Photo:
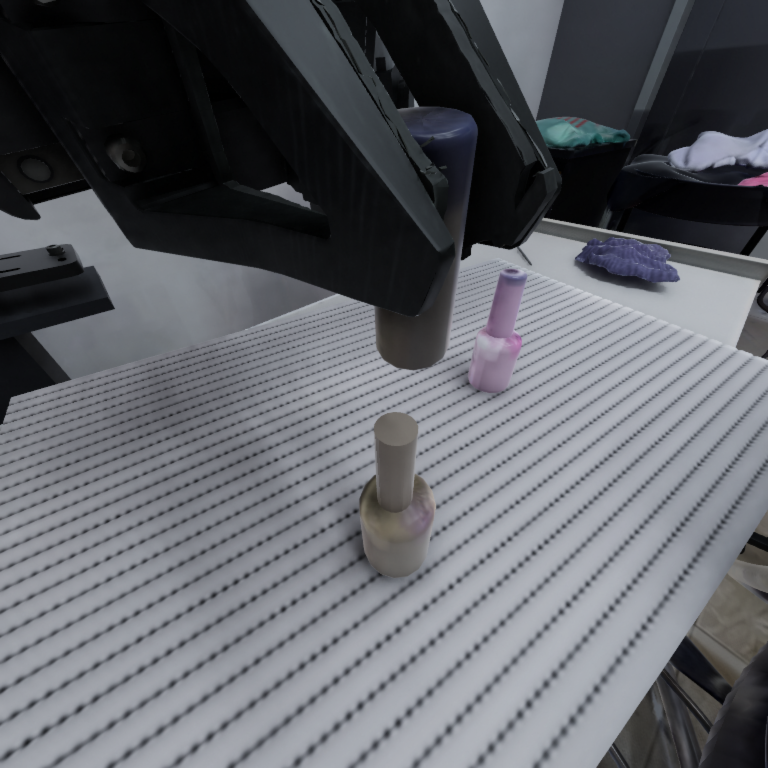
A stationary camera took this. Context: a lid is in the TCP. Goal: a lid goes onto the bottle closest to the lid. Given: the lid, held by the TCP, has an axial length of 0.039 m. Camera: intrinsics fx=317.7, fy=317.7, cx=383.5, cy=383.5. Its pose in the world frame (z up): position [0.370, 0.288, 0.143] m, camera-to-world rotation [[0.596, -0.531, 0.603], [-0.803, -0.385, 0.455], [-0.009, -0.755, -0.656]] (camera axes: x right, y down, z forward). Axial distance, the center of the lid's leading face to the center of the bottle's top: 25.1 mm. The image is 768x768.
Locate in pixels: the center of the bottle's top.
(396, 428)

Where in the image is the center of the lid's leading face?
(412, 345)

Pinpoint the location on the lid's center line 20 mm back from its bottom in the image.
(415, 259)

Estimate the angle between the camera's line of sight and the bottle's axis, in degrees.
41

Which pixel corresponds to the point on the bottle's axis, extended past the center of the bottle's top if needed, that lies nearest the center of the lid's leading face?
(398, 349)

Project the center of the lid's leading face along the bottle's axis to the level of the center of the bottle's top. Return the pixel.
(407, 423)

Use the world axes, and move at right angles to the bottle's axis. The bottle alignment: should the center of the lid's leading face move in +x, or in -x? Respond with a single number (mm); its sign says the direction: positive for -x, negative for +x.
+3.2

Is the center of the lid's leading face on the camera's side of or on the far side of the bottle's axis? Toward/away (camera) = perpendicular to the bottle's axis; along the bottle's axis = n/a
far side

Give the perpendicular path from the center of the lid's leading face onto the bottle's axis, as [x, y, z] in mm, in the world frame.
[-3.2, 1.5, 0.0]

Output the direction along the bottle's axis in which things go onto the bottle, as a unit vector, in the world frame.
[0.00, 0.00, -1.00]

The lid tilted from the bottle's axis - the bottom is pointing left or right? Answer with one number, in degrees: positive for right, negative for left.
+1

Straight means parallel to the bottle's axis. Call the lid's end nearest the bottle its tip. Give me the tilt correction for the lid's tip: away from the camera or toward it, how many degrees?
Toward the camera, 11°
